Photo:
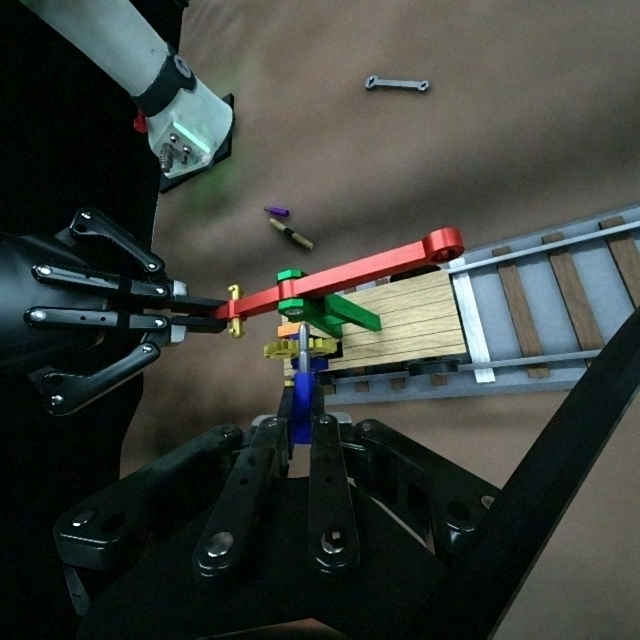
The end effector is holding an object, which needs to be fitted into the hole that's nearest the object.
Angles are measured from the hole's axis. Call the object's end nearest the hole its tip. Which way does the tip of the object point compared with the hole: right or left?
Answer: Right

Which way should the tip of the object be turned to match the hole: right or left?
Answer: Left

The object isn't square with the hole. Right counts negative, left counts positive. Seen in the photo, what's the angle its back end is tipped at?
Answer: 3°

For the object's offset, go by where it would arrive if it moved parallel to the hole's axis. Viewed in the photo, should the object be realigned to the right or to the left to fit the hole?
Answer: Left

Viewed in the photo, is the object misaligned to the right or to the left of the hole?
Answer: Right

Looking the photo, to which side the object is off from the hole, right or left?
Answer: Right
